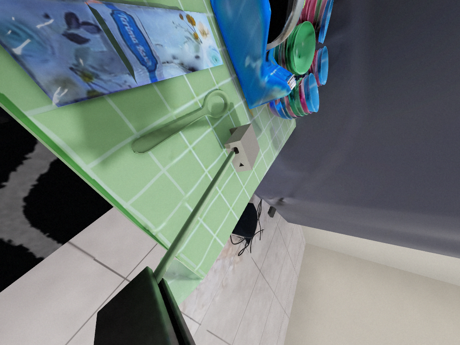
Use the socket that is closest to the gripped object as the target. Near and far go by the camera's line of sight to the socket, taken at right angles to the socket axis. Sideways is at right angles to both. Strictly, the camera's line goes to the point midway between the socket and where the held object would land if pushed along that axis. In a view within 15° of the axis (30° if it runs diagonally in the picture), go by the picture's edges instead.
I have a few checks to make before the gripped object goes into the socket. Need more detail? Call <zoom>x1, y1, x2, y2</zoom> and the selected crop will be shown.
<zoom>180, 110, 280, 210</zoom>
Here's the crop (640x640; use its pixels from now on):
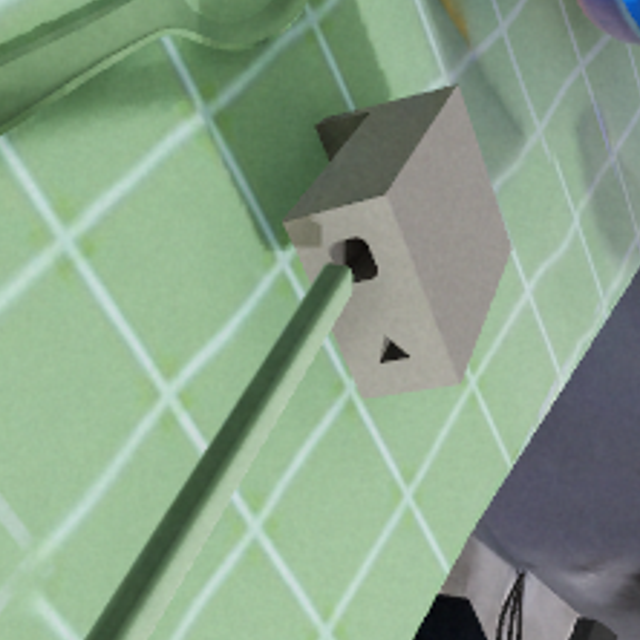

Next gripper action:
Turn the gripped object 23 degrees anticlockwise, as seen from its tail end. Then push it straight in.

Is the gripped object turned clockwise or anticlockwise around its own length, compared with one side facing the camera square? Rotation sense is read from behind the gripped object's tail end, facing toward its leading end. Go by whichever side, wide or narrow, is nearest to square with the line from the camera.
Anticlockwise
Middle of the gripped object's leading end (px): [339, 277]
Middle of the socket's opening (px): [353, 260]
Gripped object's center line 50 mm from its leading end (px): [237, 442]
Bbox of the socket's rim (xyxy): [329, 237, 377, 283]
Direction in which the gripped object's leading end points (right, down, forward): [0.31, -0.58, 0.75]

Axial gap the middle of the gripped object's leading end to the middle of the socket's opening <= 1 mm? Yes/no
No
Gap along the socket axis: 7.8 mm
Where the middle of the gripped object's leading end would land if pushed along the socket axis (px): [351, 258]
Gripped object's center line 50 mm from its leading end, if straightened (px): [232, 442]
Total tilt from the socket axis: 1 degree
